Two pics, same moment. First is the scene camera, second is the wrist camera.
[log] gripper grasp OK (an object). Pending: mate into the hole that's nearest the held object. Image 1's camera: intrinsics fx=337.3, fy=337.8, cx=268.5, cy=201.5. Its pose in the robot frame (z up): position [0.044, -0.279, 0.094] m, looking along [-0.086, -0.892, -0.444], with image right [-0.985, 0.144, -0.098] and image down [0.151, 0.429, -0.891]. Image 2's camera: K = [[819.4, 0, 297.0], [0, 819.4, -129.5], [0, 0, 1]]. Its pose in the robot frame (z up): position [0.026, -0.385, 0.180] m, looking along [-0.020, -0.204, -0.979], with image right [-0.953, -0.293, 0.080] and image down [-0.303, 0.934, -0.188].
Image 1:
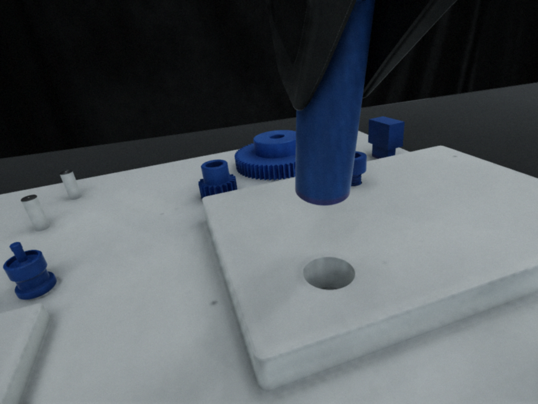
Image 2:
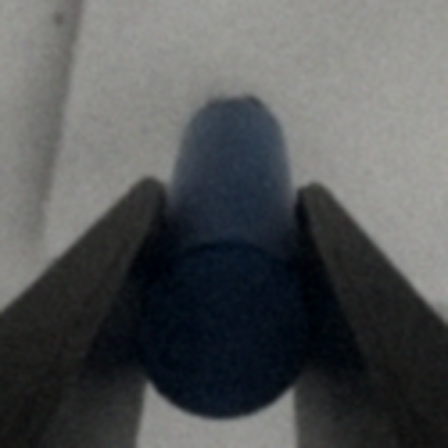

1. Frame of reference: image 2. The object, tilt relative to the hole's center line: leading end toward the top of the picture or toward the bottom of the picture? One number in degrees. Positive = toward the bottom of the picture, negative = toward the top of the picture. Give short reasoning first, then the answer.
Leading end at [233, 150]
30 mm back along its center line: [228, 236]
If it were straight, that would be at [233, 188]
The difference has a component of 49.2 px toward the bottom of the picture
At about 9.26 px/mm, that's 49.2 / 9.26 = 5.3 mm
Its rear end leans asin(5.3 / 30) = 10° that way, so its leading end points toward the top of the picture
So: -10

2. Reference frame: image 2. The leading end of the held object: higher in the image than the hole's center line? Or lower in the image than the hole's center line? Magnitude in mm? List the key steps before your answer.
Leading end at [233, 150], hole at [233, 139]
Gap along the axis ≈ 29.0 mm
Pushed straight in, it lands at [232, 127]
Its miss has a component of 11.9 px toward the top of the picture
Scale that way ≈ 5.63 px/mm
Offset = 11.9 / 5.63 = 2.1 mm
So: 2.1 mm higher

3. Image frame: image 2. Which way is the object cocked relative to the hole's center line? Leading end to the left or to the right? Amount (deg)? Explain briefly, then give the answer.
Leading end at [233, 150]
30 mm back along its center line: [228, 236]
If it were straight, that would be at [233, 188]
The difference has a component of 4.1 px to the left
At about 8.76 px/mm, that's 4.1 / 8.76 = 0.5 mm
Its rear end leans asin(0.5 / 30) = 1° that way, so its leading end points to the right
So: 1° right
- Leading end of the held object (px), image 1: [322, 190]
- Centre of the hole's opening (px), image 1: [328, 271]
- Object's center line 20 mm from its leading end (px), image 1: [326, 127]
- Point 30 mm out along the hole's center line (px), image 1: [326, 189]
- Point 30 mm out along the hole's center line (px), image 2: [233, 166]
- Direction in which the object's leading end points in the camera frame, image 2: [-0.06, 0.01, 1.00]
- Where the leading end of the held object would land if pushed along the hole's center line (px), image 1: [324, 268]
